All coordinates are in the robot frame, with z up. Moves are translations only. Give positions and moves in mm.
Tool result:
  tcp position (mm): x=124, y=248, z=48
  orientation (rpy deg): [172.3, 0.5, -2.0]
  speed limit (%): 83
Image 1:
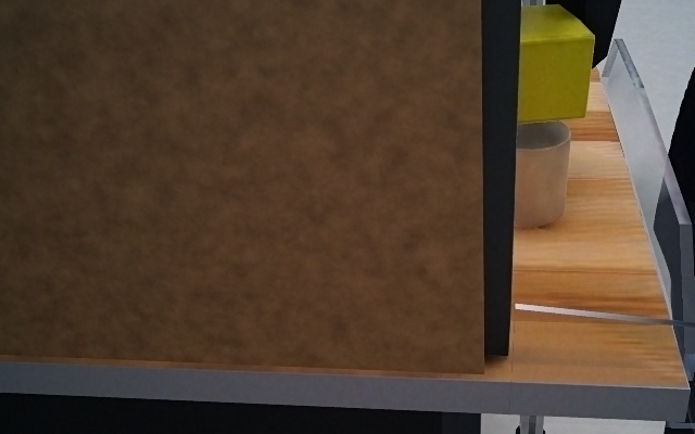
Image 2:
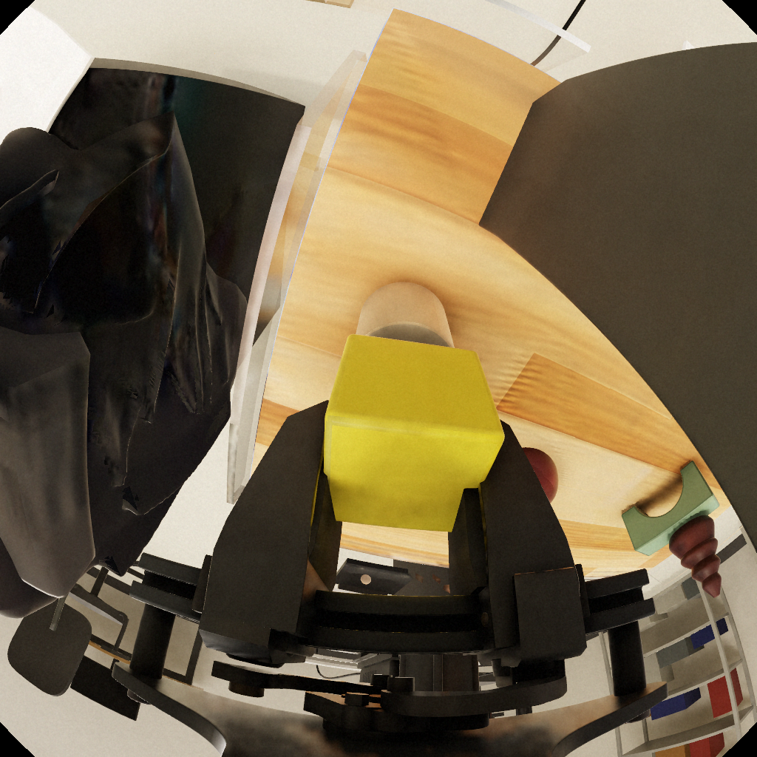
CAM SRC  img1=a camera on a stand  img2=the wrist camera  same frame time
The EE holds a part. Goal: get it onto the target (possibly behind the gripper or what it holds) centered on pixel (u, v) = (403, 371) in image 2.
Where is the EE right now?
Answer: x=124, y=248, z=48
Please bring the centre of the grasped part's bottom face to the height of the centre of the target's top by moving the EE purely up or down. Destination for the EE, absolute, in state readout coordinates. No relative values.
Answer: x=124, y=248, z=38
